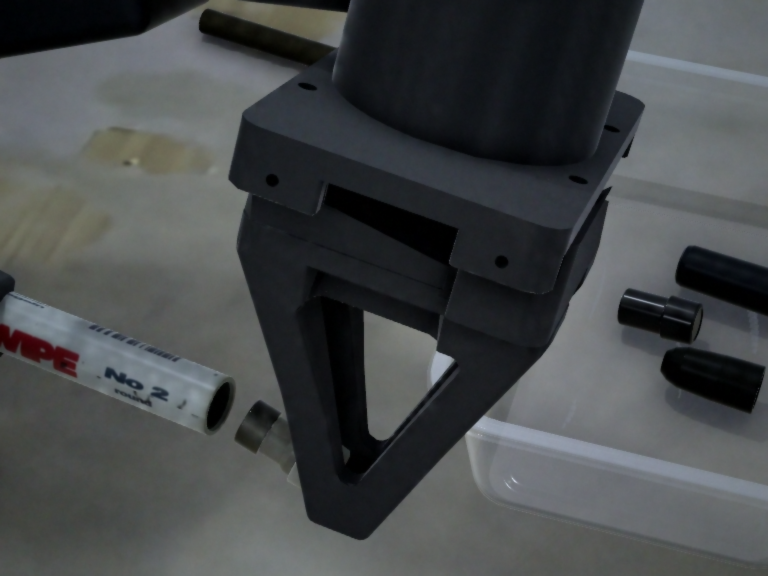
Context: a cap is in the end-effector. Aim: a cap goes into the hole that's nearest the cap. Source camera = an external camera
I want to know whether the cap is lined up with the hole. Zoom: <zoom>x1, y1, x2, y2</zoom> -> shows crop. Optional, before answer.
<zoom>170, 340, 310, 480</zoom>
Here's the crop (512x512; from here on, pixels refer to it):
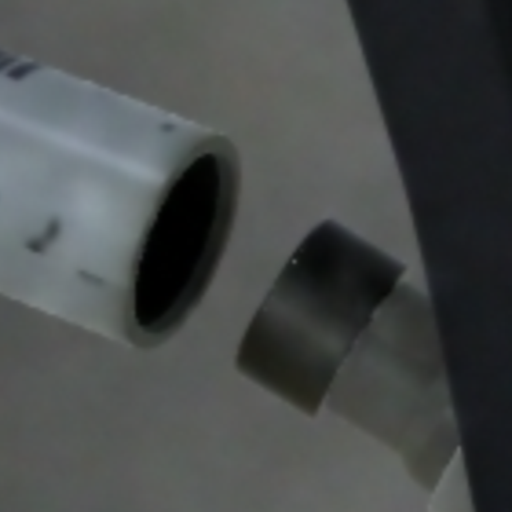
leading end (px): (279, 292)
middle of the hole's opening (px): (184, 243)
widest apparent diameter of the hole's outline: 192 px
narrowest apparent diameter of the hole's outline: 70 px
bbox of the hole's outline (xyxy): [135, 152, 233, 333]
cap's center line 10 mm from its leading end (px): (413, 375)
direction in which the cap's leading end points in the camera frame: [-0.85, -0.51, 0.09]
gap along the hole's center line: 6 mm
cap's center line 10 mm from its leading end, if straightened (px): (418, 347)
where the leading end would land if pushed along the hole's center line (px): (197, 259)

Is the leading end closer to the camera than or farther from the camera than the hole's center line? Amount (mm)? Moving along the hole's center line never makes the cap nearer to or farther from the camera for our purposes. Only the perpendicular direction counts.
farther, 3 mm

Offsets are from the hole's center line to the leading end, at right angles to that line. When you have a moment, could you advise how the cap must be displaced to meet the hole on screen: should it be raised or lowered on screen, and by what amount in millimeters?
Raised, 1 mm

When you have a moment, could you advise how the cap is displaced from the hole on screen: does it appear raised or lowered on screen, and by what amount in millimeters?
Lowered, 1 mm

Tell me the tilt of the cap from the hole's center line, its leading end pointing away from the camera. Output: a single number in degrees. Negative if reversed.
-13.6

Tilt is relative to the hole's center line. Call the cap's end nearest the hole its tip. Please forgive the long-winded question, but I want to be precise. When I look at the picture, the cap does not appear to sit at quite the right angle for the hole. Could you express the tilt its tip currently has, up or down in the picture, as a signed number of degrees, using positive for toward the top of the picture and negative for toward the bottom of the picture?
+9.9°

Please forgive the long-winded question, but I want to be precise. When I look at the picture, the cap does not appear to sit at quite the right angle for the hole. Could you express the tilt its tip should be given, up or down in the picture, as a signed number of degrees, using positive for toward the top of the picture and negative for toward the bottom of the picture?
-9.9°
